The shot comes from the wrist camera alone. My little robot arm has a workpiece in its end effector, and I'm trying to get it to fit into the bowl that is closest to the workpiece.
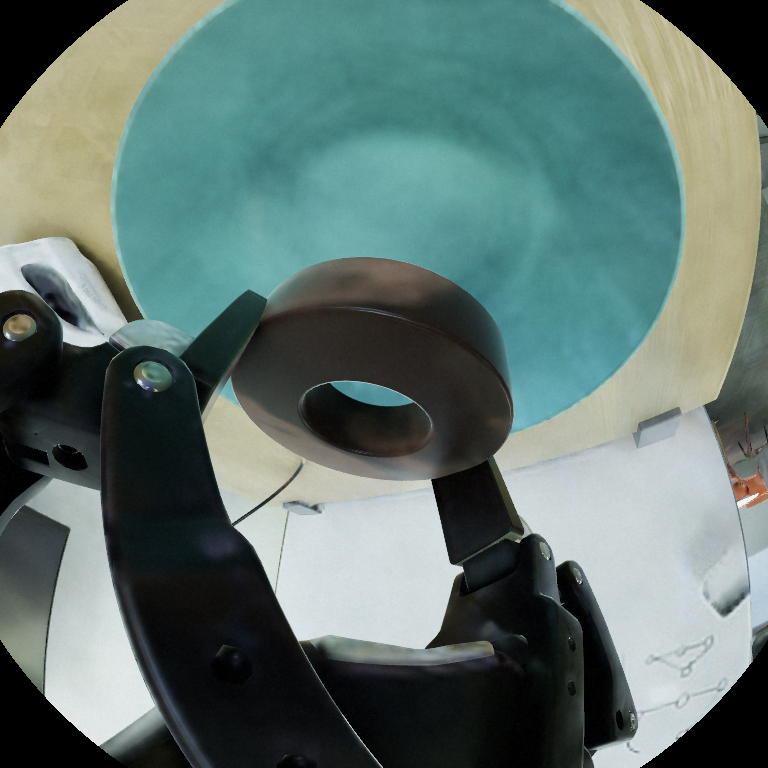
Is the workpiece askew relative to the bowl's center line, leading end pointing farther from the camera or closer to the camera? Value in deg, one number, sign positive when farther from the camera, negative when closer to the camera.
1

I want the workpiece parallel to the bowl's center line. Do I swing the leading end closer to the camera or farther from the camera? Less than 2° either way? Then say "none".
none

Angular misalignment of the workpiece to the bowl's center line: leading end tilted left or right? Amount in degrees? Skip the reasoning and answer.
Right, 5°

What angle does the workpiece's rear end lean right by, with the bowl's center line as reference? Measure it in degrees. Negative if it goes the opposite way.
-5

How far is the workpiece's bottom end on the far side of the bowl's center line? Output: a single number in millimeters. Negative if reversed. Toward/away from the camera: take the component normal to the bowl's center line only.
17

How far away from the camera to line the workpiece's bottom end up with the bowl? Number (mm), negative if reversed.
-17
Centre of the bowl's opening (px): (387, 310)
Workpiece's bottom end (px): (376, 370)
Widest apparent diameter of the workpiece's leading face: 254 px
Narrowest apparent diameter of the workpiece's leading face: 176 px
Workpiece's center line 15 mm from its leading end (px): (367, 412)
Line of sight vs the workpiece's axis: 50°
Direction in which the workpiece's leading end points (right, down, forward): [0.16, -0.77, 0.62]
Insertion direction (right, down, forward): [0.07, -0.80, 0.60]
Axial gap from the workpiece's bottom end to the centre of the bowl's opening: 7 mm
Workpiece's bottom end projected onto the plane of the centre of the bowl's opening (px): (378, 353)
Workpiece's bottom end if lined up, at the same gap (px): (385, 327)
